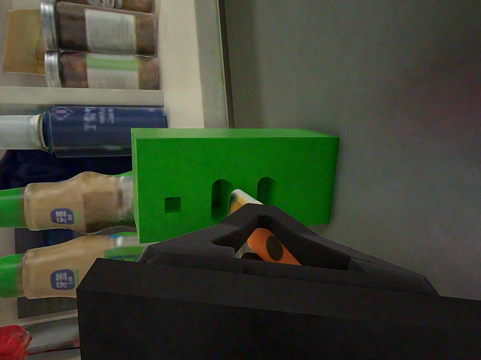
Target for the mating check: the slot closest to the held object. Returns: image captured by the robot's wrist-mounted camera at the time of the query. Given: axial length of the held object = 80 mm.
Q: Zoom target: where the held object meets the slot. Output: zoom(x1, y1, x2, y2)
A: zoom(180, 160, 280, 260)
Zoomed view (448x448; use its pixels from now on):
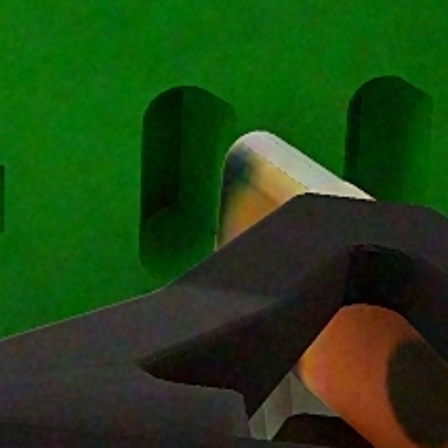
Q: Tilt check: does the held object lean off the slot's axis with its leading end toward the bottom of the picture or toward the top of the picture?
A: up
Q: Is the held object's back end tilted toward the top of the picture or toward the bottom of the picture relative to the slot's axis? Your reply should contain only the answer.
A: down
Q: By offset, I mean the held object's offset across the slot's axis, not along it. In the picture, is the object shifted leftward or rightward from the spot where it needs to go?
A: It's shifted rightward.
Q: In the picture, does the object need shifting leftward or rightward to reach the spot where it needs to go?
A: It needs shifting leftward.
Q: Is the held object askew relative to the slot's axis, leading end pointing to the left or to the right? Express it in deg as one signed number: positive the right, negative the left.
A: -14
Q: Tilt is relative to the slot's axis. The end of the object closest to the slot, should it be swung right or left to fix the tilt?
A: It should be swung right.
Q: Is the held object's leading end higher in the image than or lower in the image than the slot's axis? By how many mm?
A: 0.8 mm higher
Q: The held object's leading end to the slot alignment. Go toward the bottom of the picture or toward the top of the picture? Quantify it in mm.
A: 0.8 mm down
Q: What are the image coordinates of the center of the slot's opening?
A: (187, 185)
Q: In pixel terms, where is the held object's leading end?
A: (247, 218)
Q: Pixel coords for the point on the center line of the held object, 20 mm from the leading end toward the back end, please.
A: (356, 301)
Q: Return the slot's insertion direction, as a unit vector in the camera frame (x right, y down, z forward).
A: [-0.35, -0.26, 0.90]
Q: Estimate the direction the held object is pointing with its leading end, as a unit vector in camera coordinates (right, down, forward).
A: [-0.56, -0.36, 0.75]
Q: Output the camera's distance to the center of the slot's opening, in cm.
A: 18.5 cm
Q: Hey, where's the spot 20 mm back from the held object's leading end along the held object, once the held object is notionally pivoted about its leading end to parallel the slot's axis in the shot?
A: (315, 285)
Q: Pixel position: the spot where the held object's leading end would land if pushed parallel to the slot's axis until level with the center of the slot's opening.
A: (205, 176)
